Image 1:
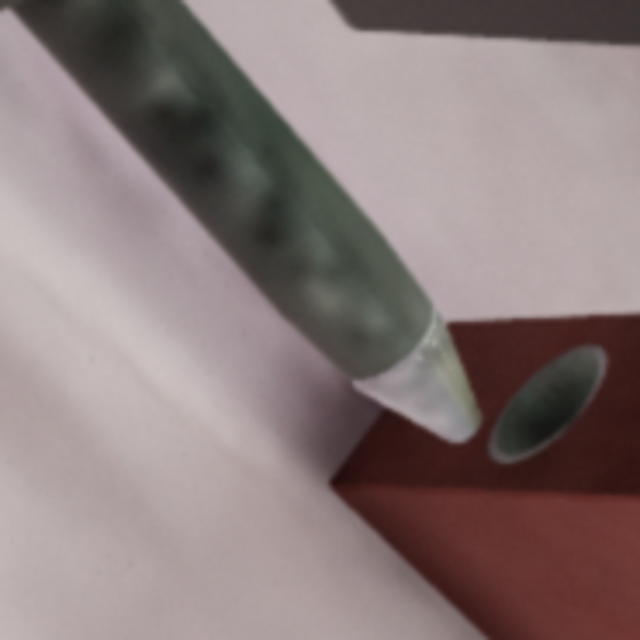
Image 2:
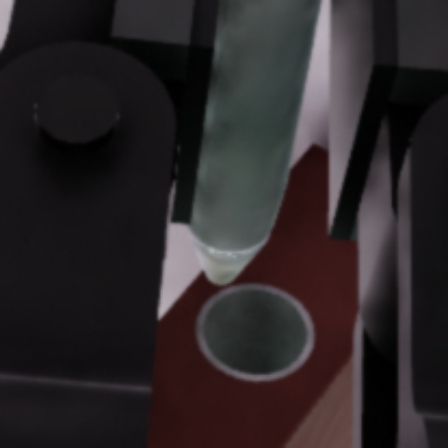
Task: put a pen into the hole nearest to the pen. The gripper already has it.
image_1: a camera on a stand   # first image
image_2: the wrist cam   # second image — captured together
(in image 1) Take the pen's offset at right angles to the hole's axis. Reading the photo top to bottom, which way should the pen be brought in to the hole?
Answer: Toward the top
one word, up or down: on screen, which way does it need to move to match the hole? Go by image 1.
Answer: up
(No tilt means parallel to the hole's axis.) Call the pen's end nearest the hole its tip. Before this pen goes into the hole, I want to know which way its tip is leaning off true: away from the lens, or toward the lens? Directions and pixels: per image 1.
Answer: Away from the lens
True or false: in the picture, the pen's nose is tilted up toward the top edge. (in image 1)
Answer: False
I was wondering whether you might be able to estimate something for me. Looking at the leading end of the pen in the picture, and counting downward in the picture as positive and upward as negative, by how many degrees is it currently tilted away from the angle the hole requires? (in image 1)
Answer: +4°
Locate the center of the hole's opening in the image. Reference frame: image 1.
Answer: (547,403)
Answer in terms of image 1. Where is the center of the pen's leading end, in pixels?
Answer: (468,431)
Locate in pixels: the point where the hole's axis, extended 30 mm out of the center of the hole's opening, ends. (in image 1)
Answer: (299,155)
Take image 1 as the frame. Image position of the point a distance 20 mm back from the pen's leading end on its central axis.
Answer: (317,257)
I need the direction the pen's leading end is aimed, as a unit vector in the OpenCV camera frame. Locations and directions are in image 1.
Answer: [0.60, 0.72, 0.35]
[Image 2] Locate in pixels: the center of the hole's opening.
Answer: (255,331)
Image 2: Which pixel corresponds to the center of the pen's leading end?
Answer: (220,274)
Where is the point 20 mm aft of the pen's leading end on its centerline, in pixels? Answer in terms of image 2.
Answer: (237,159)
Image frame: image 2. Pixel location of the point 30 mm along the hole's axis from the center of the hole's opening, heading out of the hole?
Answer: (283,138)
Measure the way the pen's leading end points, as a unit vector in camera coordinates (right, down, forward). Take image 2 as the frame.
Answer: [-0.10, 0.69, 0.72]
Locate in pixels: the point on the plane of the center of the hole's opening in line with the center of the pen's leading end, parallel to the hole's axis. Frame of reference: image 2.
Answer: (218,294)
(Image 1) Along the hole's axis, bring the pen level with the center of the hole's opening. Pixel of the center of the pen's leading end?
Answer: (496,458)
